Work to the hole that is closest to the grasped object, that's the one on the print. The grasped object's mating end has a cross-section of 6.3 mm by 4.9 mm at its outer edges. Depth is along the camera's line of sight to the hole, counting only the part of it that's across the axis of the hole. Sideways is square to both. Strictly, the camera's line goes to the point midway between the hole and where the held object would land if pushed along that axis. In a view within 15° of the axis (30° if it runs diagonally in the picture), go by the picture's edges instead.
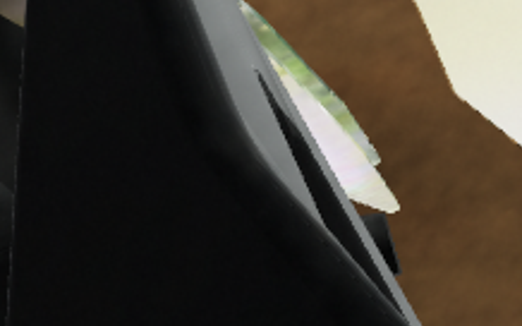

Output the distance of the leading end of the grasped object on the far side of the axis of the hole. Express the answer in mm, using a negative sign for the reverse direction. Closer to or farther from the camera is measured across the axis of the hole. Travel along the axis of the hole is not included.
1.9
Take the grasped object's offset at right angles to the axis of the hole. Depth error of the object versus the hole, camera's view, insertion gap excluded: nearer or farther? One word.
farther
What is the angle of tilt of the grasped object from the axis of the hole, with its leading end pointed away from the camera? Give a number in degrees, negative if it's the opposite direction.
14
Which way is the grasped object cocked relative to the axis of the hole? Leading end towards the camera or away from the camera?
away
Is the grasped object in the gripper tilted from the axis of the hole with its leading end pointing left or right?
right
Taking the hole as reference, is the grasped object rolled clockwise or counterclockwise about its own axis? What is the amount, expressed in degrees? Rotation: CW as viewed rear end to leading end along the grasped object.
4 degrees counterclockwise
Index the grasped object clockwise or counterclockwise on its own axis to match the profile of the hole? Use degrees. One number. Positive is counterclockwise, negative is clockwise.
-4
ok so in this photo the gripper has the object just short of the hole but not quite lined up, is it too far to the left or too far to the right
too far to the right
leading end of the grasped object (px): (384, 184)
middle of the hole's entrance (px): (362, 252)
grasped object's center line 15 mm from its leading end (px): (355, 164)
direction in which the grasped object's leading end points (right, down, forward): [0.30, 0.23, 0.93]
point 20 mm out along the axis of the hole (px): (323, 180)
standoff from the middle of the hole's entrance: 9.1 mm
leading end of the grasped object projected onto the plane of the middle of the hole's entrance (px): (399, 216)
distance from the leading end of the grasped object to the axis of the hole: 5.8 mm
